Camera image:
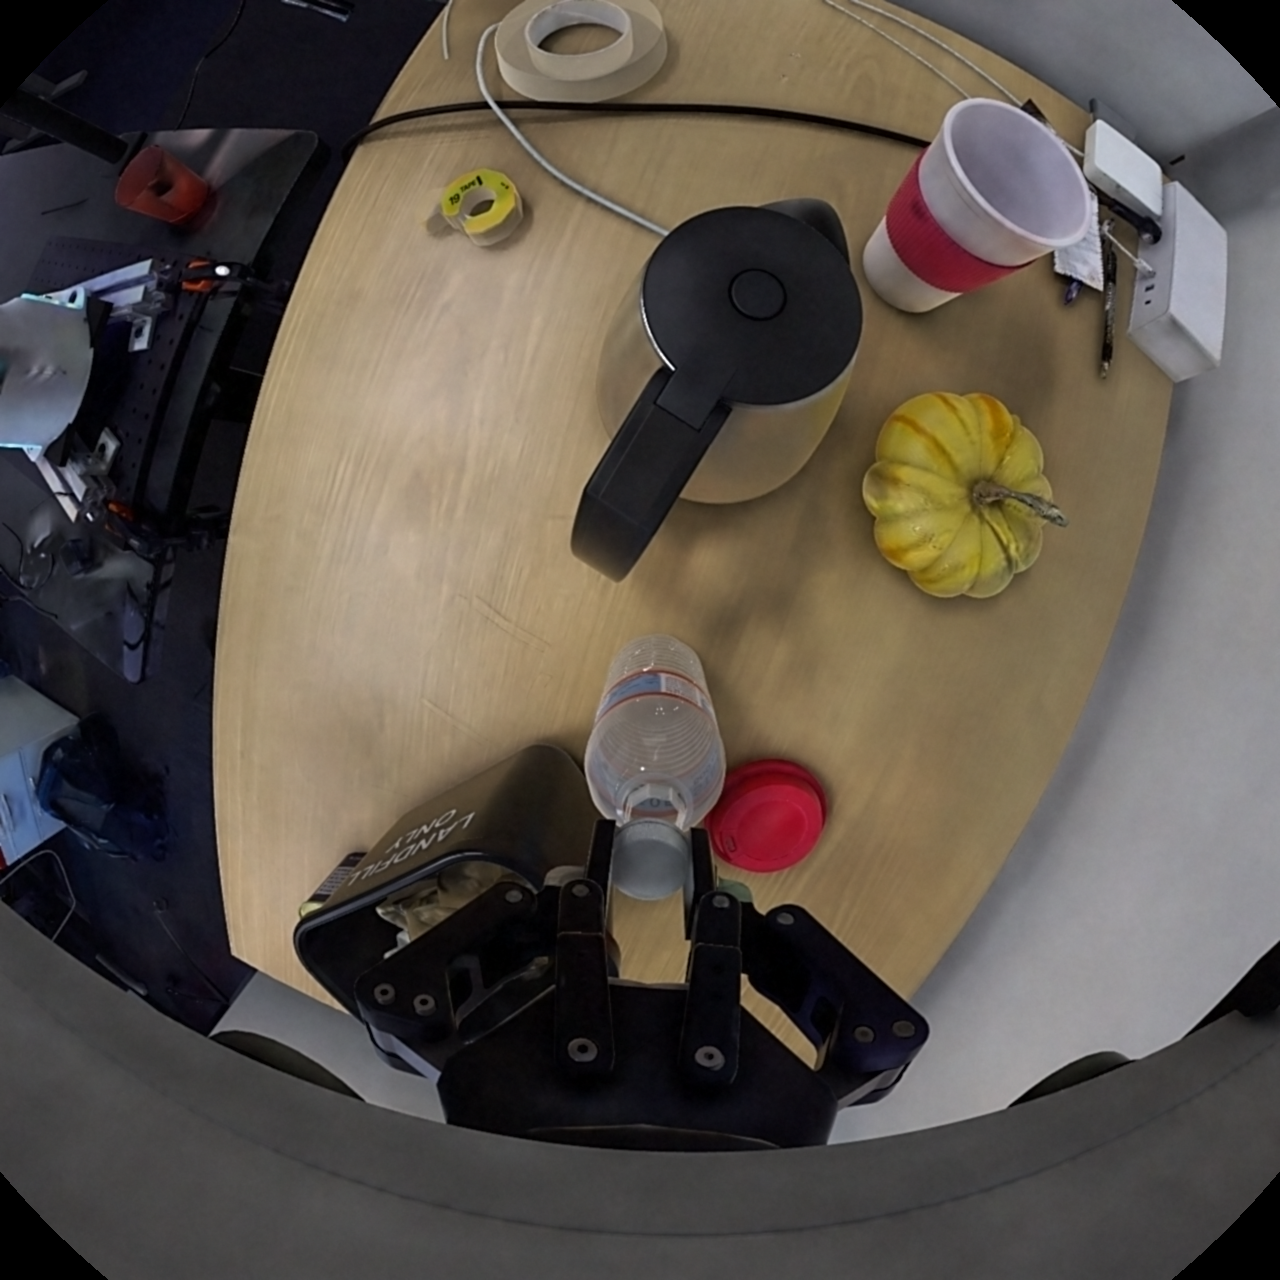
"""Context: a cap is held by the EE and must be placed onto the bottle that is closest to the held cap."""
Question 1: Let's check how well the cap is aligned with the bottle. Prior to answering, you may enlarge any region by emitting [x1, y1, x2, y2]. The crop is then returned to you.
[560, 760, 710, 910]
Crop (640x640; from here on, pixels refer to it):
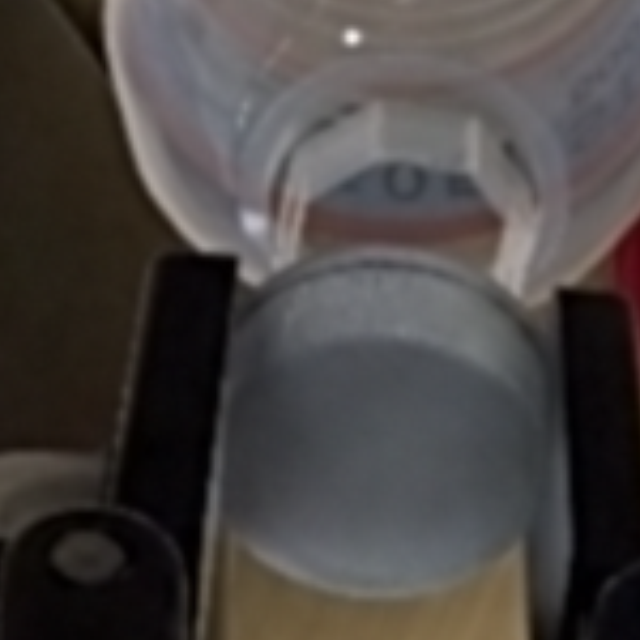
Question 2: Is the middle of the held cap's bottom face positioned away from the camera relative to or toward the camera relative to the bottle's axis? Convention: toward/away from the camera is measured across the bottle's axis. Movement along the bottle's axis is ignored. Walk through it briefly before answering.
Leading end at [382, 387], bottle at [402, 258]
Gap along the axis ≈ 16.4 mm
Pushed straight on, it lands at [384, 285]
Its miss has a component of 26.7 px away from the camera
Scale that way ≈ 9.38 px/mm
Offset = 26.7 / 9.38 = 2.8 mm
Answer: away
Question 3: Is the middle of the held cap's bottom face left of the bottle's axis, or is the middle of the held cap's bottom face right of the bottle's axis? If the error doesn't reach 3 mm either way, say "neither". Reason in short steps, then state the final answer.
Leading end at [382, 387], bottle at [402, 258]
Gap along the axis ≈ 16.4 mm
Pushed straight on, it lands at [384, 285]
Its miss has a component of 17.5 px left
Scale that way ≈ 11.21 px/mm
Offset = 17.5 / 11.21 = 1.6 mm
Answer: neither
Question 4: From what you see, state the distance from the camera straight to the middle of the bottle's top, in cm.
22.1 cm
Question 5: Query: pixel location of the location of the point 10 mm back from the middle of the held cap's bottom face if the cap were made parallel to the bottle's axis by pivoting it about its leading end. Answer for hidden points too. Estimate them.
[380, 456]
